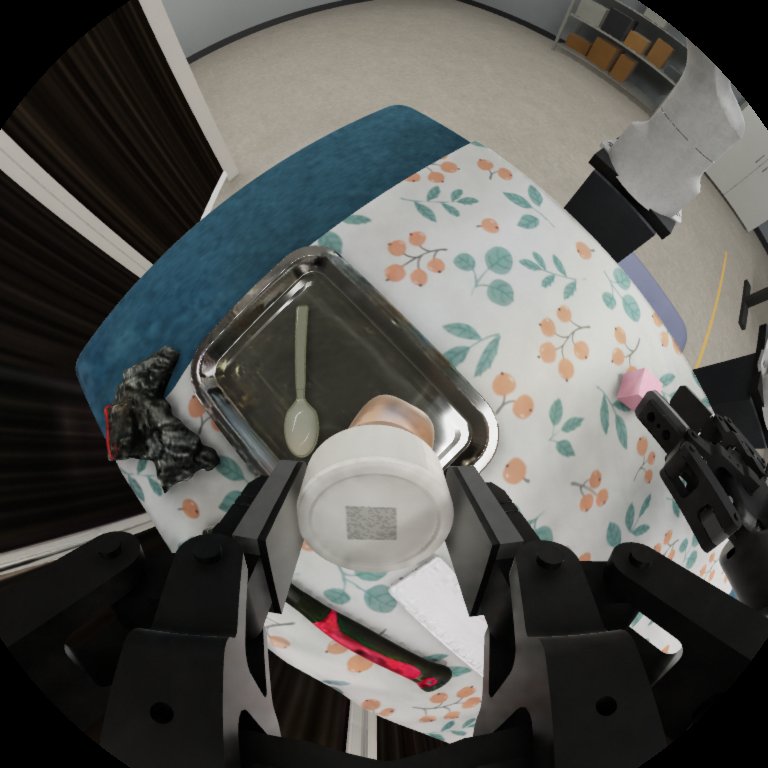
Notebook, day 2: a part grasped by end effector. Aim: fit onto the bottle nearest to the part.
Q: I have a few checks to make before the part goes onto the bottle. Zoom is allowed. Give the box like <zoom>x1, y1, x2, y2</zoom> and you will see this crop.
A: <zoom>280, 390, 470, 580</zoom>
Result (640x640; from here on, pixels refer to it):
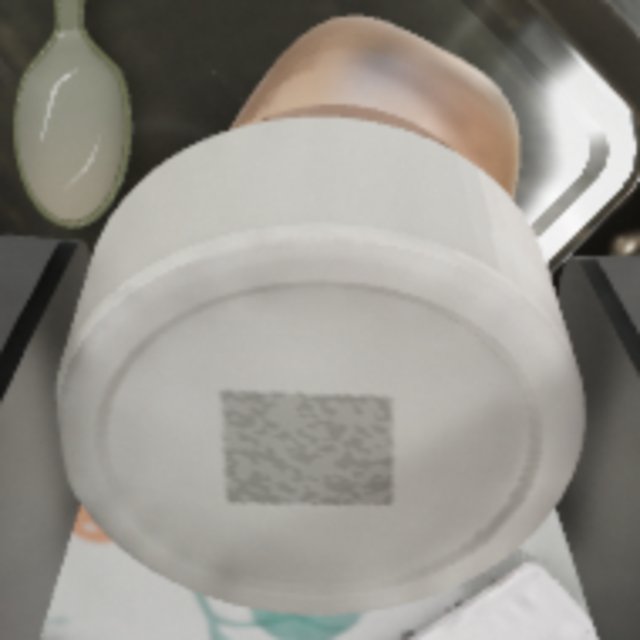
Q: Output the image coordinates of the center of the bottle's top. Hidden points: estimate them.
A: [335, 281]
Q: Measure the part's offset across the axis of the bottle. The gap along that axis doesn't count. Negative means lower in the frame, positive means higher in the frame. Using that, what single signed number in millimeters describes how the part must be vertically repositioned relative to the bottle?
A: +1.6 mm
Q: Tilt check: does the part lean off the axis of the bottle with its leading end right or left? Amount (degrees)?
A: 0°
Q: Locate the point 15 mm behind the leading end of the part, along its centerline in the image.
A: [319, 436]
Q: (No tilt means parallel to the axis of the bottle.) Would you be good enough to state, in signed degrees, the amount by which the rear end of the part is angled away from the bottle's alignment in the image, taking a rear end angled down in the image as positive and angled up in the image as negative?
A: +27°
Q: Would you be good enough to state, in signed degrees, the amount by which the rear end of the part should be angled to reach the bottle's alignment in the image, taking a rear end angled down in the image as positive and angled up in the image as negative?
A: -27°
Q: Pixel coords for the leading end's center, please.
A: [318, 322]
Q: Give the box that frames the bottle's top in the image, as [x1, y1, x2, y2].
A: [158, 105, 510, 449]
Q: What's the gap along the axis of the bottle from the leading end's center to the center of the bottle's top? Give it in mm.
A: Hard to tell from nearly end-on: probably 6 to 19 mm. A look from the side would help.
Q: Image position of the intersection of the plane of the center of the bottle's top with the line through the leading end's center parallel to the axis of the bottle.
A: [318, 296]
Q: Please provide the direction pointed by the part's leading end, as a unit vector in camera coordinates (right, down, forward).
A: [-0.03, -0.32, 0.95]
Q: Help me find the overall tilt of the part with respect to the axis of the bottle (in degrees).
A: 27°
